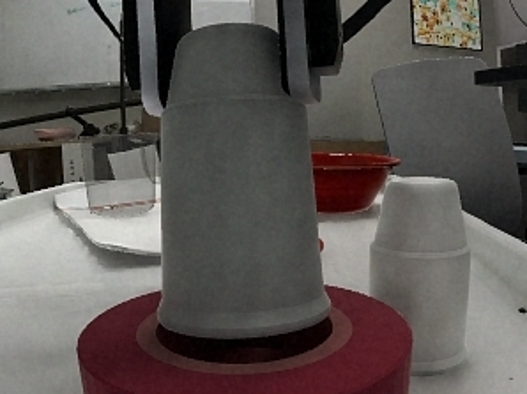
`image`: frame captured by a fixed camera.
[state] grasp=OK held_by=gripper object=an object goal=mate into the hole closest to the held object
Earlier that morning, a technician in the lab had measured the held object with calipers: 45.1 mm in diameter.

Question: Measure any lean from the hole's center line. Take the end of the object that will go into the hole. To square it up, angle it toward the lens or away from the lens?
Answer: Away from the lens
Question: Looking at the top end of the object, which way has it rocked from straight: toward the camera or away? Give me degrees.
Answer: Away from the camera, 6°
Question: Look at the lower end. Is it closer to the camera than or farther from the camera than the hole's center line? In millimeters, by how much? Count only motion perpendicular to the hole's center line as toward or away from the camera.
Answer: 0.1 mm farther
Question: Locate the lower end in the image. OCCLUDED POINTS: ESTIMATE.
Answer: (244, 313)
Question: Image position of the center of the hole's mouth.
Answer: (244, 325)
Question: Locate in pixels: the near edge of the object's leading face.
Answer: (245, 338)
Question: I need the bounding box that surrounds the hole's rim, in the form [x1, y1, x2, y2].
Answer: [155, 297, 333, 364]
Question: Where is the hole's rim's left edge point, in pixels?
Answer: (156, 327)
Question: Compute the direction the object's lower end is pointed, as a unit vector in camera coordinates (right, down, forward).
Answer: [0.05, 1.00, 0.04]
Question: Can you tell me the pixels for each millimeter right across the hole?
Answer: 3.8
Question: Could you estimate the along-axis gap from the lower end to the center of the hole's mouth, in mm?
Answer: 3.4
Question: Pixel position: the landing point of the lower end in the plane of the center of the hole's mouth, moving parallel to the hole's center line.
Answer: (244, 325)
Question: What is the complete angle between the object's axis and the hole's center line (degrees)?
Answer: 6
